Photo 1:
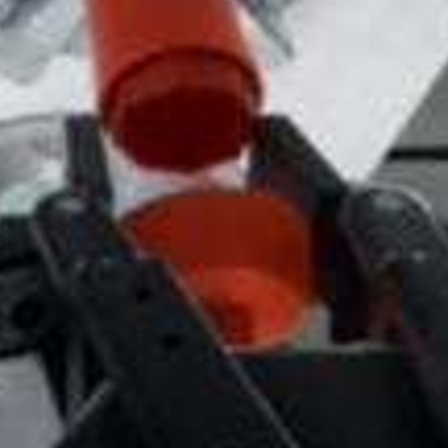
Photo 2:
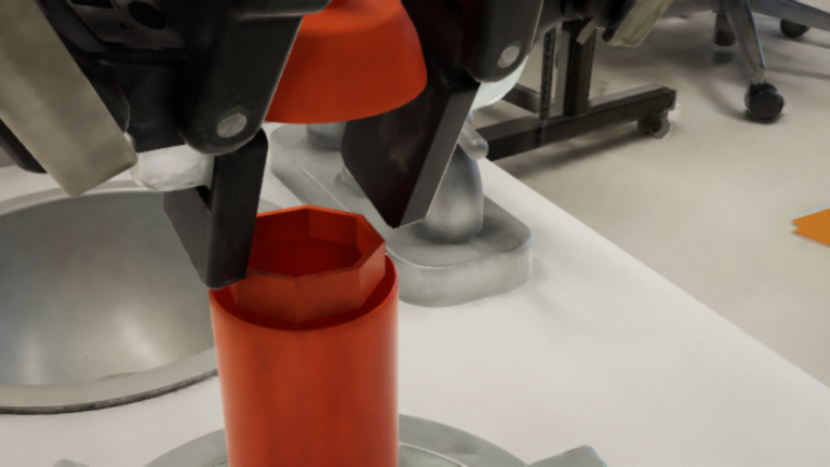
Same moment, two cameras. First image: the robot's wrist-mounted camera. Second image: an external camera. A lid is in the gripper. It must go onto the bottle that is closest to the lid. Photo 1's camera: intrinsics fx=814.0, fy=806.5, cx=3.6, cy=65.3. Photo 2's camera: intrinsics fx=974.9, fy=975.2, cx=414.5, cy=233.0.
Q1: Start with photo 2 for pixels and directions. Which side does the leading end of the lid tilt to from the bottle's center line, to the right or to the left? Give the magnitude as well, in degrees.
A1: 1° right
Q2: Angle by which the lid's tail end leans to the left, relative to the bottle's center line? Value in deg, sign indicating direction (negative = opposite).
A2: 1
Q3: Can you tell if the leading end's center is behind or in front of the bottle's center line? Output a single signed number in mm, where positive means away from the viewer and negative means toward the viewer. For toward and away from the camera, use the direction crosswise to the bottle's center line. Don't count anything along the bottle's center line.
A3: -3.9
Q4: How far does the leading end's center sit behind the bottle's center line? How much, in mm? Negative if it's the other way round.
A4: -3.9
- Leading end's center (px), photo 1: x=201, y=248
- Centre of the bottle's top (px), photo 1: x=185, y=133
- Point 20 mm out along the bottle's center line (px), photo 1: x=197, y=215
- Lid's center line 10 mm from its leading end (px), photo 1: x=211, y=300
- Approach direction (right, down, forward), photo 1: [0.04, -0.70, 0.71]
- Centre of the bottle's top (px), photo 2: x=301, y=240
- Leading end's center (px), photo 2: x=317, y=83
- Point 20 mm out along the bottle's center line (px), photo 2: x=296, y=136
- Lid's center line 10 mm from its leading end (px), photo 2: x=314, y=22
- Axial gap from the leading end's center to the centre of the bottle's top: 30.5 mm
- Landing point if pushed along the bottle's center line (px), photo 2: x=323, y=249
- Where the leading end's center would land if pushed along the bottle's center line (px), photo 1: x=180, y=116
